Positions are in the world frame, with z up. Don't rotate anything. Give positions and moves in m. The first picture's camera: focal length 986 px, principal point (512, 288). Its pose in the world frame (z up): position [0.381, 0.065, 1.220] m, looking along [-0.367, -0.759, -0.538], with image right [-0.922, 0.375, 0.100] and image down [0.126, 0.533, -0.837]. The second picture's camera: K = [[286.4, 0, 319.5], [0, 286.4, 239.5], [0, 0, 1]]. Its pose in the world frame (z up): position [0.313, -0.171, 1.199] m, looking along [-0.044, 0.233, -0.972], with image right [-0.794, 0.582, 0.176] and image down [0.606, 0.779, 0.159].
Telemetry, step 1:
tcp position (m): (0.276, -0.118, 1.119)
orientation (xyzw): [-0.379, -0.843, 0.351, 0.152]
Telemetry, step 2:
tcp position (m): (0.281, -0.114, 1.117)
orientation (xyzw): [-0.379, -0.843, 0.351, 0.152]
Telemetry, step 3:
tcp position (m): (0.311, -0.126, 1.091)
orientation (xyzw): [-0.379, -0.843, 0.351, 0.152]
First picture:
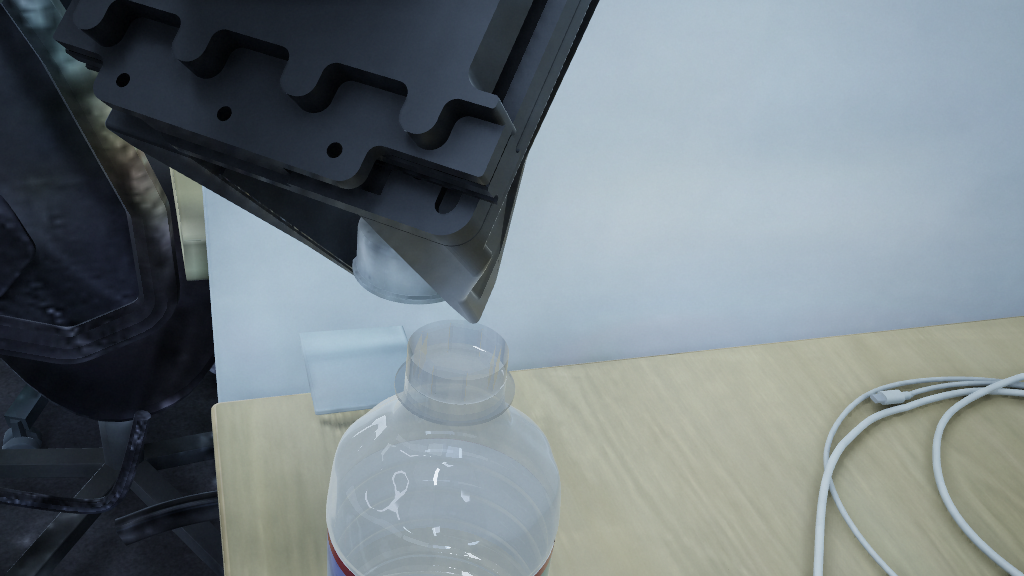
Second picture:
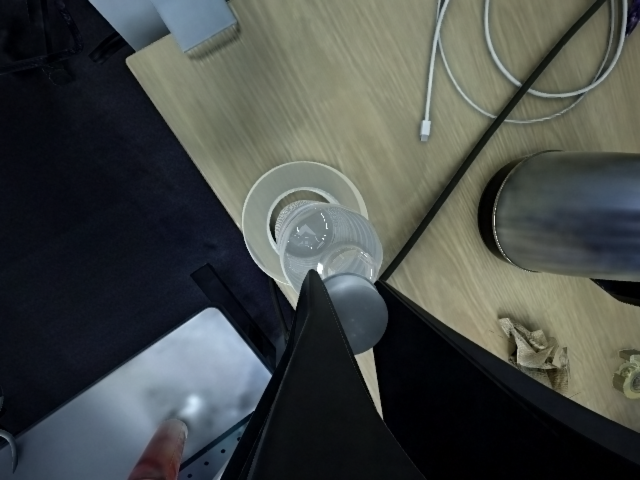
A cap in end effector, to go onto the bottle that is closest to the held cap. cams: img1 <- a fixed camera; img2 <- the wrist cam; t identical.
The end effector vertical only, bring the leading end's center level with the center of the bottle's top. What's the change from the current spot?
(0.000, 0.000, -0.023)

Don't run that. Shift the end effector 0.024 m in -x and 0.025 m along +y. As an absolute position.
(0.287, -0.101, 1.091)
